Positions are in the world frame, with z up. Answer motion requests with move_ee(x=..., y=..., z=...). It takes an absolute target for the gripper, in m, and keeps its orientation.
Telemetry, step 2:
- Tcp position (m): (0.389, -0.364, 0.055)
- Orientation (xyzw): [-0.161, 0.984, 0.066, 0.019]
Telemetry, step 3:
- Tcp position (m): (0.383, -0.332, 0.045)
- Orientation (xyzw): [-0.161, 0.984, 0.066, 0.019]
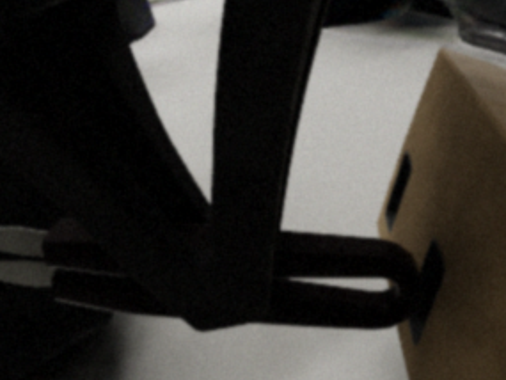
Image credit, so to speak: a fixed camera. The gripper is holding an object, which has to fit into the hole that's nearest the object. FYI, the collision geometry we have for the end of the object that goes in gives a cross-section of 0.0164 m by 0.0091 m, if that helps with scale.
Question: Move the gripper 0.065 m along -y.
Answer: move_ee(x=0.383, y=-0.397, z=0.045)
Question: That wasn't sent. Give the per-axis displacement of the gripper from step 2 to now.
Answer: (-0.006, 0.032, -0.010)
